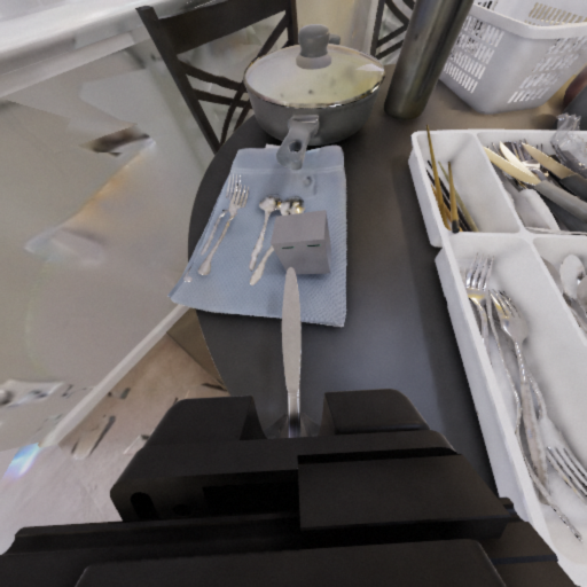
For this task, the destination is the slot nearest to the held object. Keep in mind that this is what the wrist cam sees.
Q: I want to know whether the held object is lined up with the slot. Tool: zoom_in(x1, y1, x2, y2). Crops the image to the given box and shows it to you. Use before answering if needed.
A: zoom_in(230, 200, 350, 320)
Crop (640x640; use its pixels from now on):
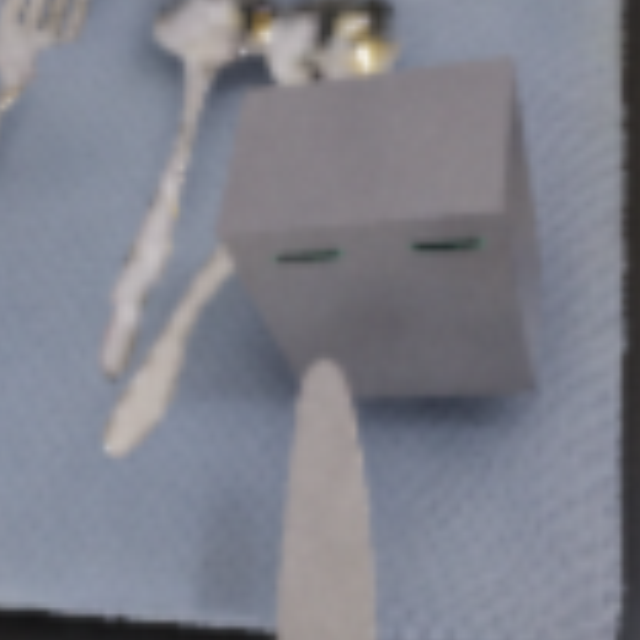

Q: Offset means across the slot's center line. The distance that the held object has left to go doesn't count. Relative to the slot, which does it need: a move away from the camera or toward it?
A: toward

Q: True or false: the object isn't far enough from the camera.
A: False

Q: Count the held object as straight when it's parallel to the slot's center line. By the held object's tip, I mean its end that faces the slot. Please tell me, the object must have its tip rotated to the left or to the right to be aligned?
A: To the right.

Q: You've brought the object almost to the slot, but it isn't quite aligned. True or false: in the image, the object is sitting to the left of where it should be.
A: False
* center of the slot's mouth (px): (308, 256)
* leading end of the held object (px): (322, 361)
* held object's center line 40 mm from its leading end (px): (328, 554)
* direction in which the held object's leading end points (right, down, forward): [-0.03, -0.92, 0.40]
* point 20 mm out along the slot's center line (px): (294, 342)
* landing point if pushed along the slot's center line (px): (335, 279)
